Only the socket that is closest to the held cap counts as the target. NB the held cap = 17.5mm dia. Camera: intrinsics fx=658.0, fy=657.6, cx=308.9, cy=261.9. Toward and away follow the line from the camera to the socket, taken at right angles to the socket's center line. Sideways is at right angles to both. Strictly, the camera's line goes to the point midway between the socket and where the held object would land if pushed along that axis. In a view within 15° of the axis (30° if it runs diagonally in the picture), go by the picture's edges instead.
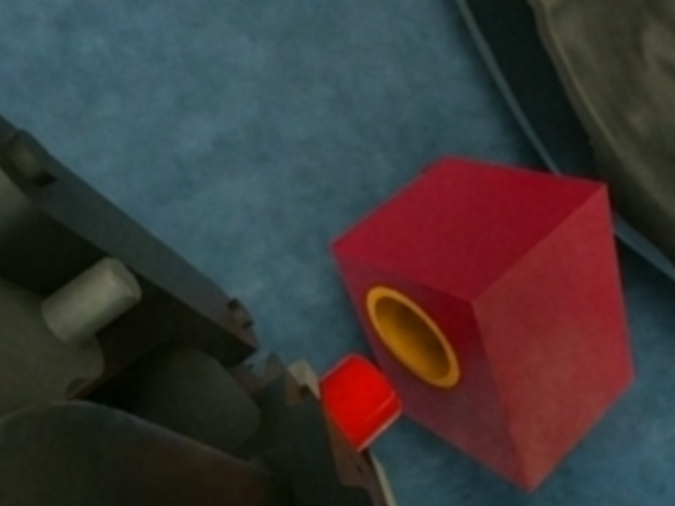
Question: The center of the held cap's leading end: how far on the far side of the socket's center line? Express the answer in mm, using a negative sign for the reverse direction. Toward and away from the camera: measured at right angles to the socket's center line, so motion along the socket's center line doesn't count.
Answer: 10.5
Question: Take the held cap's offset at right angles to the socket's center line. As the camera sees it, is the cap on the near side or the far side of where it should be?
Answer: the far side
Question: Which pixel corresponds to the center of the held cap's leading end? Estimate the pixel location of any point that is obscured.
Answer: [375, 383]
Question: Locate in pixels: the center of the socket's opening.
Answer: [410, 337]
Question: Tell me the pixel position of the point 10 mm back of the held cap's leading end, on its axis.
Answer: [343, 411]
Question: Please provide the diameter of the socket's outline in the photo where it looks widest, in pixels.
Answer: 103 px
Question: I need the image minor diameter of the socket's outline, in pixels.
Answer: 41 px
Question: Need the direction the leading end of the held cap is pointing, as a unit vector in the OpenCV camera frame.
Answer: [0.75, -0.57, 0.34]
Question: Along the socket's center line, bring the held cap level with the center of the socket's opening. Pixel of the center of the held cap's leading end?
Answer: [404, 357]
